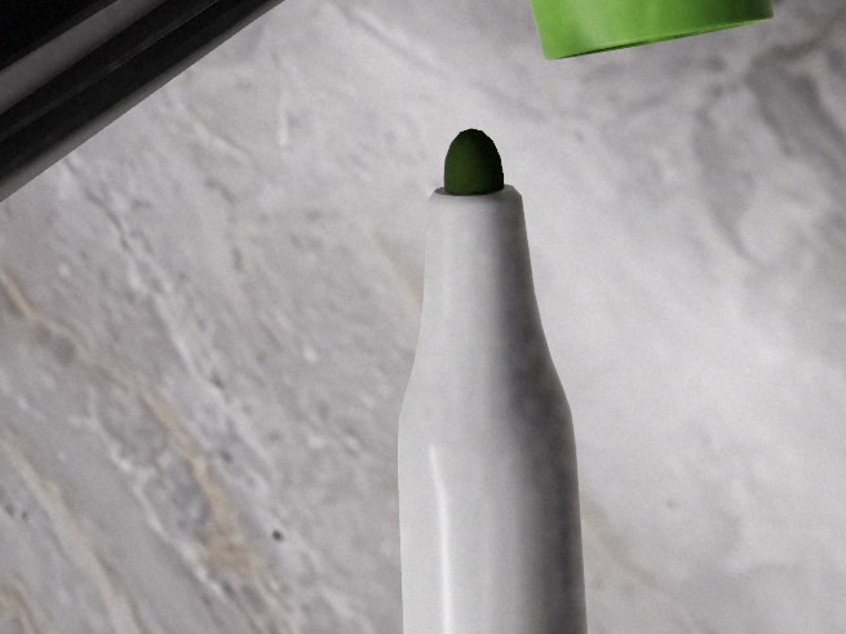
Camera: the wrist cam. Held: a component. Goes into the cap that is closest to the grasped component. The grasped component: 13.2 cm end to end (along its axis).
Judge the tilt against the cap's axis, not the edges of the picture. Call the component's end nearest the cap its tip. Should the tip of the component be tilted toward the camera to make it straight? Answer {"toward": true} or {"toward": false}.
{"toward": false}

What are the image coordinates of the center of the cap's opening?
[659, 39]

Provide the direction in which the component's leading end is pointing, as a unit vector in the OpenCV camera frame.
[-0.04, -0.97, -0.22]

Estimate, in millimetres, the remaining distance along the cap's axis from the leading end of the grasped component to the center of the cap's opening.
2.4 mm

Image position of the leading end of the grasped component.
[471, 128]

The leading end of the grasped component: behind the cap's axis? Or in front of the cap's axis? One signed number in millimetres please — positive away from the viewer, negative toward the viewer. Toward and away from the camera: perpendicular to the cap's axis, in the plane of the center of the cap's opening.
-8.1

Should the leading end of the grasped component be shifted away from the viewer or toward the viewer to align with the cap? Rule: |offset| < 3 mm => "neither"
Away

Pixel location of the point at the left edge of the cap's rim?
[558, 58]

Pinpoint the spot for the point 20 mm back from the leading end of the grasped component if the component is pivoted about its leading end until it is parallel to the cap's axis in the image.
[555, 577]

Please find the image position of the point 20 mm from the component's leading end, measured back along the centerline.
[492, 569]

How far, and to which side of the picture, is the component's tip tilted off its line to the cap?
8° to the right

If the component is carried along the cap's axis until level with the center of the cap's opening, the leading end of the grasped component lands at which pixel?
[460, 72]
